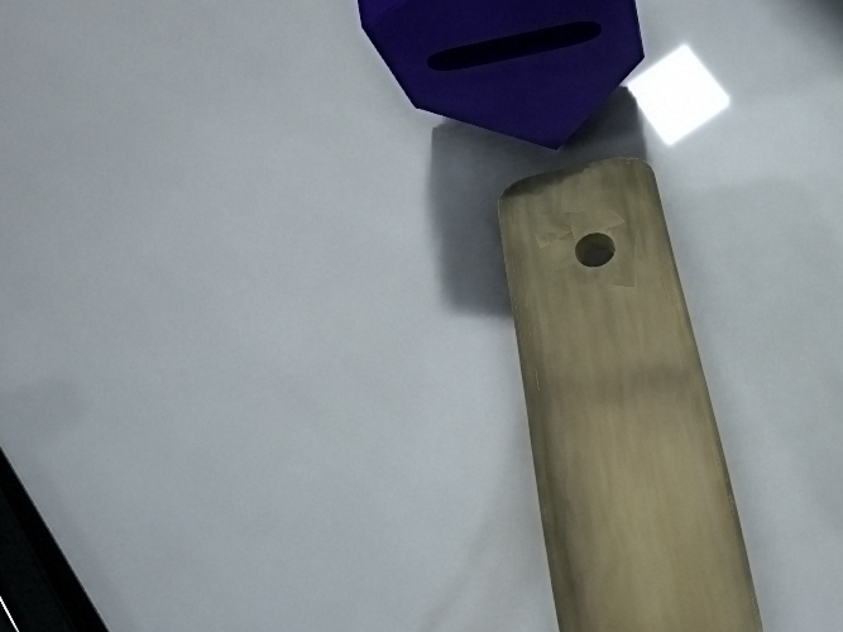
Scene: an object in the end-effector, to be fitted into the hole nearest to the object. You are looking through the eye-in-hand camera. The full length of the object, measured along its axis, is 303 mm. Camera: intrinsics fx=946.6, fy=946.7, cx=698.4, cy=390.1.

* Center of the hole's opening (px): x=514, y=46
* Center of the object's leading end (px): x=573, y=176
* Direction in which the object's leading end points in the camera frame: [-0.21, -0.86, 0.46]
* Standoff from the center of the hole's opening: 16.4 mm
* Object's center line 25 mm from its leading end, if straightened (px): x=601, y=316
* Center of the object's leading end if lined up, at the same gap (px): x=533, y=141
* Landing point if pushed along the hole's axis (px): x=555, y=88

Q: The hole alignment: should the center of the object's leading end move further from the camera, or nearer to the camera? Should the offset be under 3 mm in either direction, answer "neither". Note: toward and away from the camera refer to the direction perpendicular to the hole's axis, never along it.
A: Nearer

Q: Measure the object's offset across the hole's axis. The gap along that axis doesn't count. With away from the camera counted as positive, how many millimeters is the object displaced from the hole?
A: 13.9 mm

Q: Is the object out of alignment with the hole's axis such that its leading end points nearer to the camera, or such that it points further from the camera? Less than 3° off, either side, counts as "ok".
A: Further

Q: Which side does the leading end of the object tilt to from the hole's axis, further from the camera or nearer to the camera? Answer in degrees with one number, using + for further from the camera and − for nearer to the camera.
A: 15
